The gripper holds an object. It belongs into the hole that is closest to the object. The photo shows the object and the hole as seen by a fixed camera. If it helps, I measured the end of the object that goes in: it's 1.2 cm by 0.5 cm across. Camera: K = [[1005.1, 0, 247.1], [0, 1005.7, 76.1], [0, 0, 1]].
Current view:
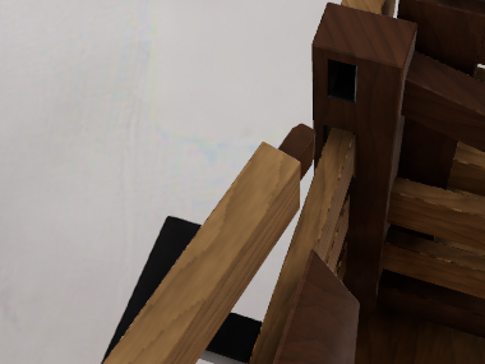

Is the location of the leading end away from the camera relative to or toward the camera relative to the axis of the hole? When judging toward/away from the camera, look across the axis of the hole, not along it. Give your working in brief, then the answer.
Leading end at (308, 137), hole at (342, 82)
Gap along the axis ≈ 16.5 mm
Pushed straight in, it lands at (331, 74)
Its miss has a component of 4.1 px toward the camera
Scale that way ≈ 2.36 px/mm
Offset = 4.1 / 2.36 = 1.7 mm
Answer: toward

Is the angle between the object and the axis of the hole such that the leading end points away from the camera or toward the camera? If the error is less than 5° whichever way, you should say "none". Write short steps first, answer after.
If it were straight, the object would be seen about 63° from end-on
It's seen about 66° from end-on
Its rear end leans 66 - 63 = 3° away from the camera, so its leading end points toward the camera
Answer: none

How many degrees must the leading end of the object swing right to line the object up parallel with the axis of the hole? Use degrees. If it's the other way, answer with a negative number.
-14

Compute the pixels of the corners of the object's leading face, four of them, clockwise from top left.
(299, 119), (318, 129), (316, 154), (299, 145)

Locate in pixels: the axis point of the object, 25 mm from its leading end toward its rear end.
(242, 232)

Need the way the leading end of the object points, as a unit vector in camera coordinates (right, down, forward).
[0.55, -0.73, 0.42]

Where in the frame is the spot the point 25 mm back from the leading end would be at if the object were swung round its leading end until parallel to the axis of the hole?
(270, 244)
